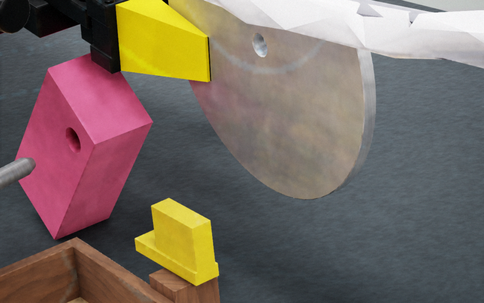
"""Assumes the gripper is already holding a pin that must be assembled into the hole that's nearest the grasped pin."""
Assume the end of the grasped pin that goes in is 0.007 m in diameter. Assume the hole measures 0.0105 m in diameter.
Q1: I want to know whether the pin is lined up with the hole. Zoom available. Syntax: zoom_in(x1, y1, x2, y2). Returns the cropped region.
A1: zoom_in(0, 80, 140, 220)
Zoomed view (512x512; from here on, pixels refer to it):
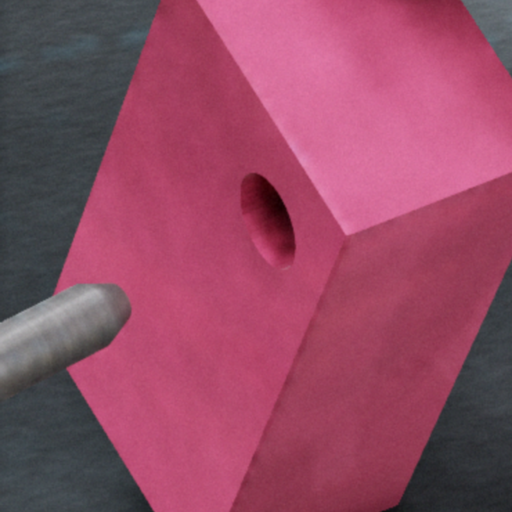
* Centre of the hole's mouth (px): (267, 221)
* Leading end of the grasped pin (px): (118, 301)
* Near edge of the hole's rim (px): (288, 213)
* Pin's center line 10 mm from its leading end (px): (46, 339)
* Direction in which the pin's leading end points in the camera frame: [0.66, -0.37, 0.66]
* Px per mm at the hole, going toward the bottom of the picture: 9.9
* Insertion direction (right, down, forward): [0.80, -0.33, 0.50]
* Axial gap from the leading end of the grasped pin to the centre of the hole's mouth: 17.8 mm
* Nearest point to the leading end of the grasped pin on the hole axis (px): (117, 279)

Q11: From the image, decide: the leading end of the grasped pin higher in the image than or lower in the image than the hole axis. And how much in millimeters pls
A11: Lower, 2.1 mm

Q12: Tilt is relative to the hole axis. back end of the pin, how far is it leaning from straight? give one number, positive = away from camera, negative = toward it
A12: -12°

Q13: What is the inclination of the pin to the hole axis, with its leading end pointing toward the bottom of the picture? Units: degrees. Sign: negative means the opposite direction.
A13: -5

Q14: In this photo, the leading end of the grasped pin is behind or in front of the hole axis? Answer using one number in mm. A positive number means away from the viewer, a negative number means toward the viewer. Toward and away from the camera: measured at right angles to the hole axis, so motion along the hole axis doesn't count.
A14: 1.6

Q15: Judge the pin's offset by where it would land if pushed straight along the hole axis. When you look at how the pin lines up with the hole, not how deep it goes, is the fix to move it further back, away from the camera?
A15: No
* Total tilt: 13 deg
